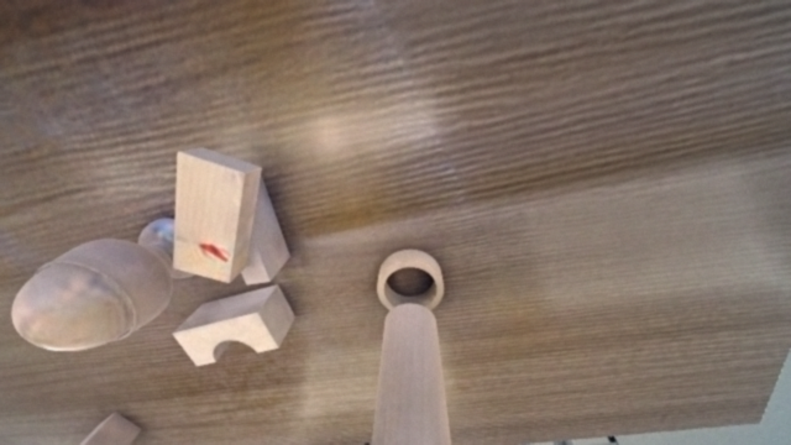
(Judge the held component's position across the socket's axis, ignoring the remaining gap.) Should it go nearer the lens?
Yes
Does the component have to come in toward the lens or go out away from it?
in
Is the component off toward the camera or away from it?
away
